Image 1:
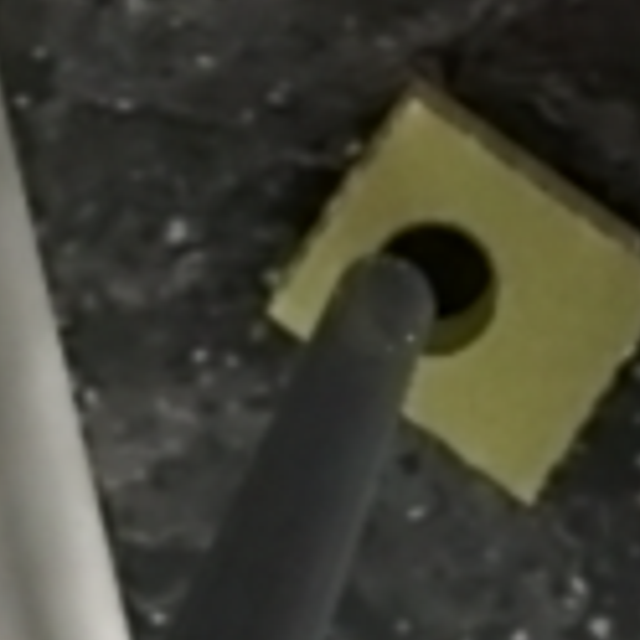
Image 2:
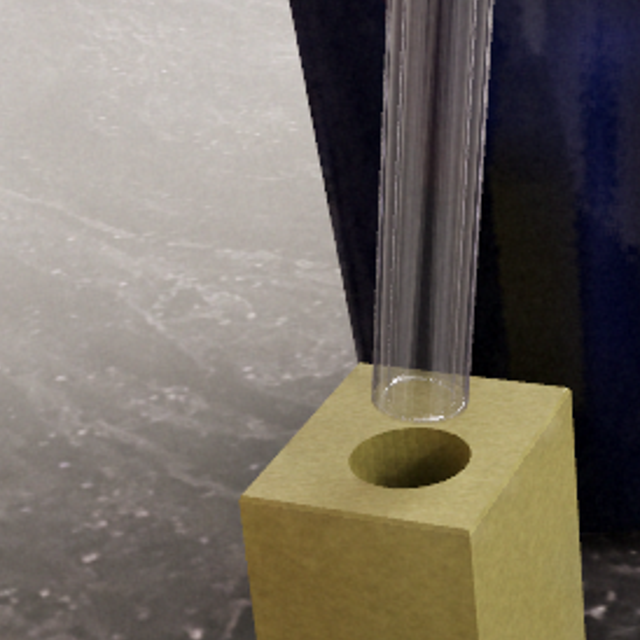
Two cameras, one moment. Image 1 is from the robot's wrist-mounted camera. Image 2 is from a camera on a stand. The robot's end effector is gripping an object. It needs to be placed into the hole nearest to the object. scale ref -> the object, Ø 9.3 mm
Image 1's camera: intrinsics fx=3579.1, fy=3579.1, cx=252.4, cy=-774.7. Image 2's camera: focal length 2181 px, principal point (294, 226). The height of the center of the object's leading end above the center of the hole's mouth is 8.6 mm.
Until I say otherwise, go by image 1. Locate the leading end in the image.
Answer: (381, 306)
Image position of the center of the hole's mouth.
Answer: (432, 289)
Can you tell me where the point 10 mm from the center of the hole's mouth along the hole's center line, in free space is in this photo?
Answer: (431, 300)
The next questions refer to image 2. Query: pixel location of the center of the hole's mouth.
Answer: (409, 457)
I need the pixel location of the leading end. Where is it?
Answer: (419, 399)
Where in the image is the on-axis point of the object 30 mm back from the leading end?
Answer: (434, 111)
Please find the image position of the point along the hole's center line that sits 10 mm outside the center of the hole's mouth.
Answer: (401, 367)
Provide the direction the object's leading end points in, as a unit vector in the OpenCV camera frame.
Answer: [-0.02, 0.90, 0.44]
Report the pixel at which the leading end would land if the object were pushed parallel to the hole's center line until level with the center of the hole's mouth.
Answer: (426, 478)
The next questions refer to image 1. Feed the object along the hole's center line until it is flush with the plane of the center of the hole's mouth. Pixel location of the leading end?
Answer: (383, 296)
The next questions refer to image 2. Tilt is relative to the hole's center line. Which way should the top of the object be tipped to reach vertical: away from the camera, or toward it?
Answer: away
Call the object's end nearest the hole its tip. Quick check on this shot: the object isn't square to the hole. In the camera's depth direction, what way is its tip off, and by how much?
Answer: Away from the camera, 3°
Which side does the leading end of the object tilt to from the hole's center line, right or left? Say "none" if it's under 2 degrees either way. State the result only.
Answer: left
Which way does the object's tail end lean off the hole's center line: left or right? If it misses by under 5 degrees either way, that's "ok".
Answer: right
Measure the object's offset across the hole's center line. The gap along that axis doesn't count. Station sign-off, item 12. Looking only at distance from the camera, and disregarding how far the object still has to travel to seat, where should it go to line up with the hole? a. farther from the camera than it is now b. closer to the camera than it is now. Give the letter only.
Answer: a
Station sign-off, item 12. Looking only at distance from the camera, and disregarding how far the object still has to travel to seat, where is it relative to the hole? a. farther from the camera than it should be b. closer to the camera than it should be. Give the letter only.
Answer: b
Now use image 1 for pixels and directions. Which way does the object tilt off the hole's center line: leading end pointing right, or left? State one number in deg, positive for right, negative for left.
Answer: 4
